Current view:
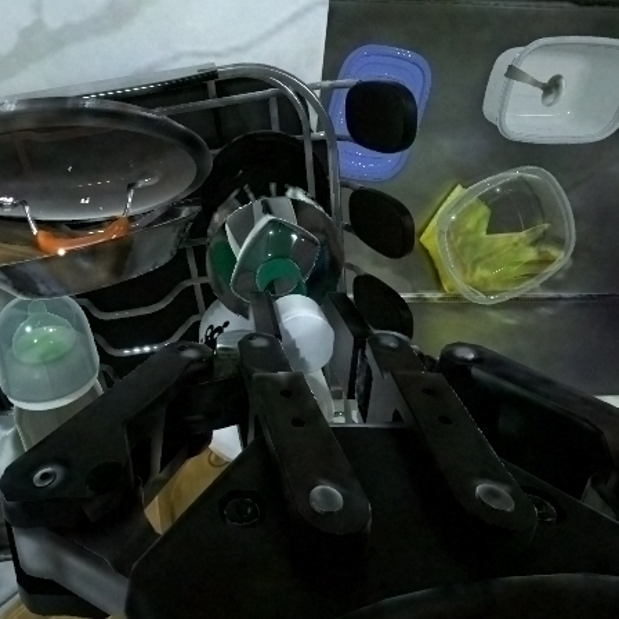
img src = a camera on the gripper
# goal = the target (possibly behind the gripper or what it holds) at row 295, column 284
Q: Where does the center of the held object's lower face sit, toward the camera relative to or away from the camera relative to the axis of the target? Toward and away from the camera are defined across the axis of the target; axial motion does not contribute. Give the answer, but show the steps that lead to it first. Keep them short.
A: Leading end at [293, 323], target at [284, 295]
Gap along the axis ≈ 27.7 mm
Pushed straight on, it lands at [282, 288]
Its miss has a component of 6.5 px toward the camera
Scale that way ≈ 2.03 px/mm
Offset = 6.5 / 2.03 = 3.2 mm
So: toward
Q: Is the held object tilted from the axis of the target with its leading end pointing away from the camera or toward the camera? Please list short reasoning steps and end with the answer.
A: If it were straight, the held object would be seen about 34° from end-on
It's seen about 26° from end-on
Its rear end leans 34 - 26 = 8° toward the camera, so its leading end points away from the camera
So: away
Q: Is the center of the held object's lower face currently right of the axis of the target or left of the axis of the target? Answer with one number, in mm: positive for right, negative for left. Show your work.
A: Leading end at [293, 323], target at [284, 295]
Gap along the axis ≈ 27.7 mm
Pushed straight on, it lands at [282, 288]
Its miss has a component of 0.2 px left
Scale that way ≈ 2.34 px/mm
Offset = 0.2 / 2.34 = 0.1 mm
So: -0.1
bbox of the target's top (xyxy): [260, 274, 307, 315]
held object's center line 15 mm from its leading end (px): [300, 341]
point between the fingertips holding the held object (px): [294, 320]
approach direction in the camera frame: [-0.06, -0.43, 0.90]
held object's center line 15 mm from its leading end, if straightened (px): [300, 346]
